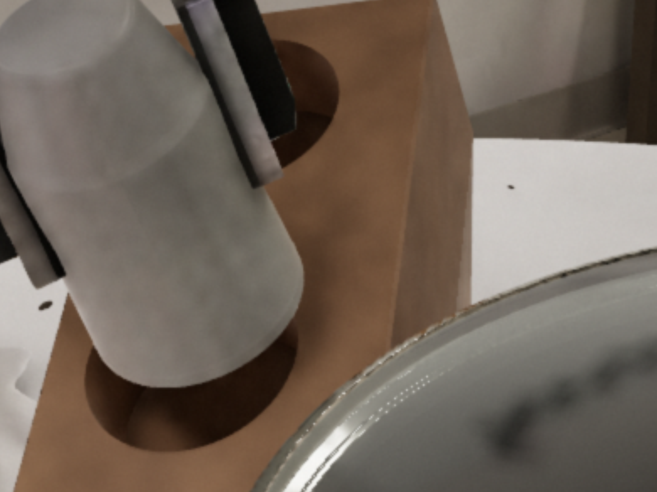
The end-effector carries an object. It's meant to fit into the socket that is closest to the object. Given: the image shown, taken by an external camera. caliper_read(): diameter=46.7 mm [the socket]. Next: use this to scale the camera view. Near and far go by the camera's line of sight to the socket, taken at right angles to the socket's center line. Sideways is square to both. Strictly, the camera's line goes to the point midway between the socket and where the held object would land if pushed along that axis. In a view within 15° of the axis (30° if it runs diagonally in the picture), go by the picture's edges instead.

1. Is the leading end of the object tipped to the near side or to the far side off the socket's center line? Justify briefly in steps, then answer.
If it were straight, the object would be seen about 43° from end-on
It's seen about 48° from end-on
Its back end leans 48 - 43 = 5° to the far side, so its leading end points to the near side
Answer: Near side
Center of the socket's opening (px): (189,356)
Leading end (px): (198,302)
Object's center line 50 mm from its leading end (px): (104,115)
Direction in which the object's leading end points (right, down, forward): [0.32, 0.66, 0.68]
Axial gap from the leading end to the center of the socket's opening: 15.6 mm
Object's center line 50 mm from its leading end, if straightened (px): (109,131)
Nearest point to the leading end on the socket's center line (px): (165,311)
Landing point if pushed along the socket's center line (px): (221,348)
